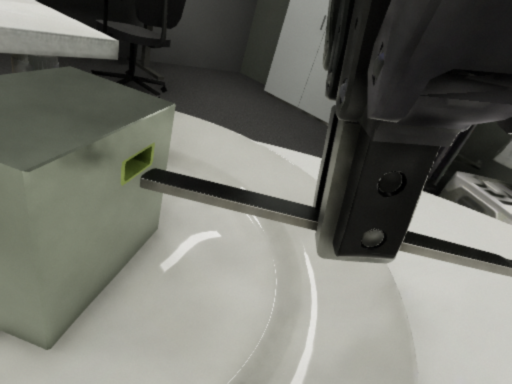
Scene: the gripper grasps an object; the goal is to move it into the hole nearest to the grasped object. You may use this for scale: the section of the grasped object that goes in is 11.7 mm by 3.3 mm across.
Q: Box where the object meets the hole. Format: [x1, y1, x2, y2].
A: [30, 20, 320, 310]
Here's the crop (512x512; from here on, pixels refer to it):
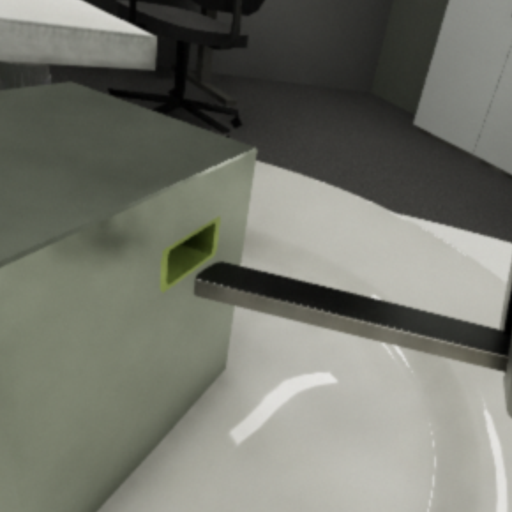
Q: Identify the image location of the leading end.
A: [204, 276]
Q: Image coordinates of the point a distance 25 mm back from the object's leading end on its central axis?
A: [348, 312]
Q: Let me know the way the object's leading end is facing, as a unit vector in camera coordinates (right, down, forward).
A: [-0.97, -0.24, -0.01]
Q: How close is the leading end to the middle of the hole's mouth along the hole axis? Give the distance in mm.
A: 7.9 mm
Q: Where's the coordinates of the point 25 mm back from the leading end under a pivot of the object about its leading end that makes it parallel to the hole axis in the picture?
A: [342, 328]
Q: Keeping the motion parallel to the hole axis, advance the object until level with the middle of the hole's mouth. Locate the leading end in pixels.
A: [162, 260]
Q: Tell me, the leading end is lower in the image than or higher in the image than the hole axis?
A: lower
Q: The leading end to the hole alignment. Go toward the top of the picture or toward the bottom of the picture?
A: up
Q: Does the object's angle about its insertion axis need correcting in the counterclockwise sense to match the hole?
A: Yes.
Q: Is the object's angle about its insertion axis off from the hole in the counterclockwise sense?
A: No.
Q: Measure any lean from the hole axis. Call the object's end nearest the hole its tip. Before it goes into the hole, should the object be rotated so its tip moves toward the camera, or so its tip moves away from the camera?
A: It should be rotated so its tip moves away from the camera.
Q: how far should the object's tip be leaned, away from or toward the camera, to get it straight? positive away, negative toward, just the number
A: +3°
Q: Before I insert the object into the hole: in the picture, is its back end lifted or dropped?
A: Lifted
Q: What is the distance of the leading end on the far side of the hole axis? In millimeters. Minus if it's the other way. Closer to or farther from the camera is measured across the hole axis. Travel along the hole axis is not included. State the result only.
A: -9.3
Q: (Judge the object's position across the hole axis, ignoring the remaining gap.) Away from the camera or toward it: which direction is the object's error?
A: Toward the camera.
